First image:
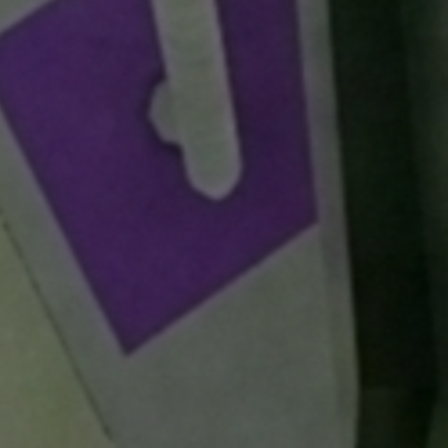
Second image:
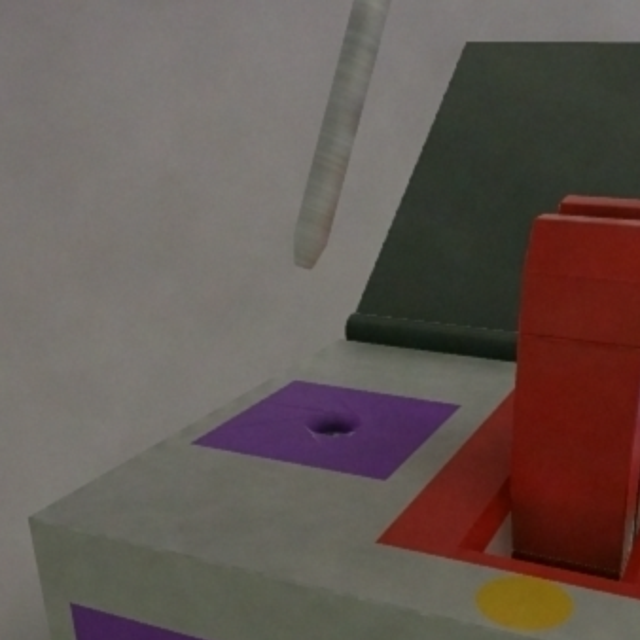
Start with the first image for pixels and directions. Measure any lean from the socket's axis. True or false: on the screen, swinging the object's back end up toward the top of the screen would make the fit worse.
True

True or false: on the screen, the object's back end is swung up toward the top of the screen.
True

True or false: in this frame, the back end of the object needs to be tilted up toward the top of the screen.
False

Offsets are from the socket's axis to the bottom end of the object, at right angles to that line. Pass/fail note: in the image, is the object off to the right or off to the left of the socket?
Off to the right

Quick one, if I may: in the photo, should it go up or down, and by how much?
Up, 8 mm

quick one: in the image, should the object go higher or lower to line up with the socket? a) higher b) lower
a
